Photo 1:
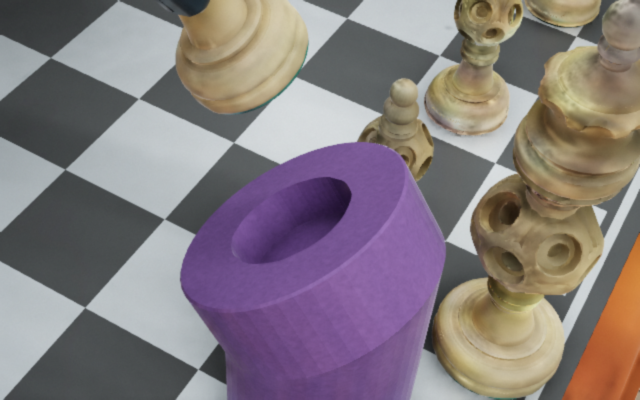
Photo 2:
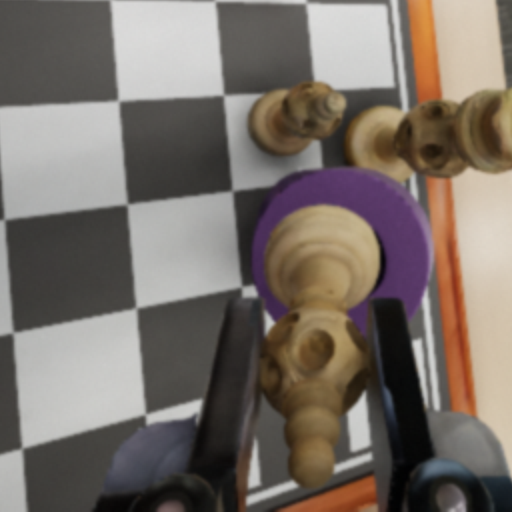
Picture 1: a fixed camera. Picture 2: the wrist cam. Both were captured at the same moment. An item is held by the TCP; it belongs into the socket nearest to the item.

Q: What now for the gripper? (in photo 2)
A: Swing the item's back end 11 deg left and 20 deg up in the image, pivoting on its leading end. Move the item 4.5 mm left and 10.2 mm down in the image. Then slide it straight in.
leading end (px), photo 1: [252, 62]
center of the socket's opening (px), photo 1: [290, 219]
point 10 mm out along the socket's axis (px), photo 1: [269, 186]
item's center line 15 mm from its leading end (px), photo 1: [214, 19]
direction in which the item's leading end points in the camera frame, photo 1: [0.47, 0.48, 0.74]
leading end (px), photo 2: [323, 250]
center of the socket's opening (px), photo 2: [337, 261]
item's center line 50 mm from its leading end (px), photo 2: [312, 391]
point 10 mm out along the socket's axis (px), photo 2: [330, 267]
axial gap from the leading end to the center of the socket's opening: 36.9 mm
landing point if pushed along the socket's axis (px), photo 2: [351, 230]
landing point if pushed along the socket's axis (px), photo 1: [327, 192]
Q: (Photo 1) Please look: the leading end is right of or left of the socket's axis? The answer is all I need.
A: right
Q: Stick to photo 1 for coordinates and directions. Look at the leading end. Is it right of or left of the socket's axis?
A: right
